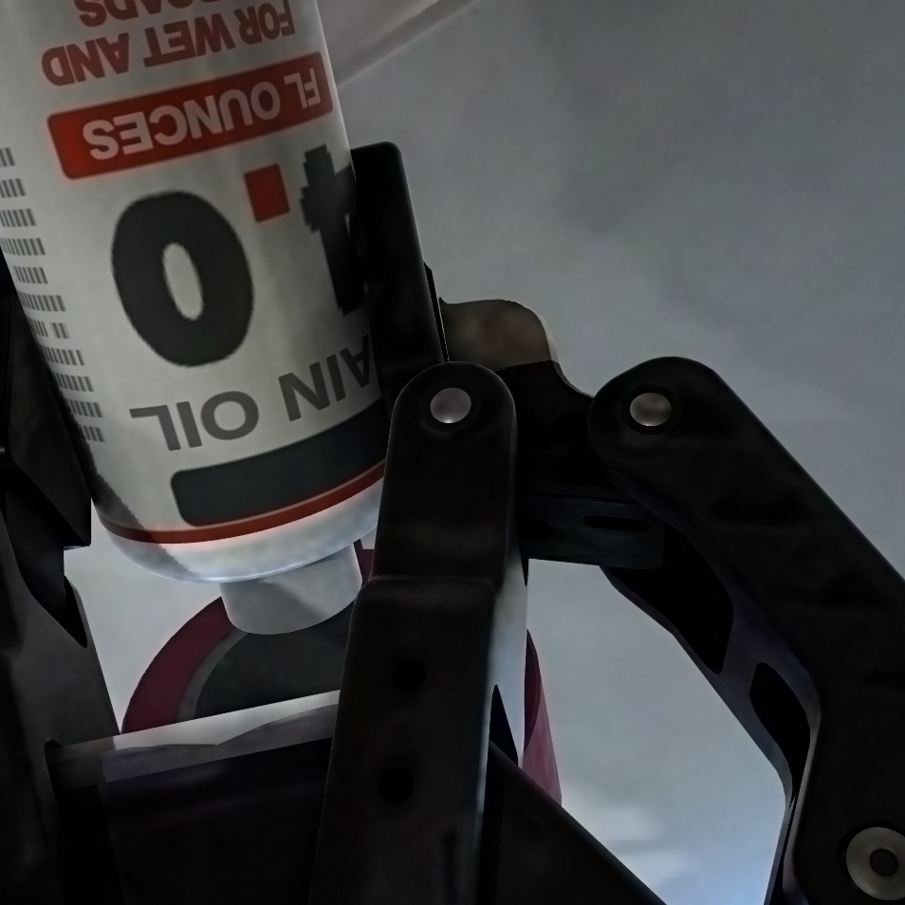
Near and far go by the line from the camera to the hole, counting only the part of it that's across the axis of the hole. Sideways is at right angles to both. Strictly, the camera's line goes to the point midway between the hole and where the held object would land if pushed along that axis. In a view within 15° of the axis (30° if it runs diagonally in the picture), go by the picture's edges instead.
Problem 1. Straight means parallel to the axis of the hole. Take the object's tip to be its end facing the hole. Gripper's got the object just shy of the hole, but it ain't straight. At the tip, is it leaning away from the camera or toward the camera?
Toward
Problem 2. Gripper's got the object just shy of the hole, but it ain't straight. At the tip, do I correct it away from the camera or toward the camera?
Away
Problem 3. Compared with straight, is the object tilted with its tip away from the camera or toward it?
It's tilted with its tip toward the camera.
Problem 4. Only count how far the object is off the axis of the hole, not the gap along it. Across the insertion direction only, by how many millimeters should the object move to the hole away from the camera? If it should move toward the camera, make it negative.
+4.6 mm
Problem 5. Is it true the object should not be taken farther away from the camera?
No
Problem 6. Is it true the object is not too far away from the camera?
Yes
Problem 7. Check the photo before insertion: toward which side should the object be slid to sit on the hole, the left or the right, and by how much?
The left, 0.6 mm
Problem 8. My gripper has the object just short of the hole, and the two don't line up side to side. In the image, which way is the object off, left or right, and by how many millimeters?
Right, 0.6 mm
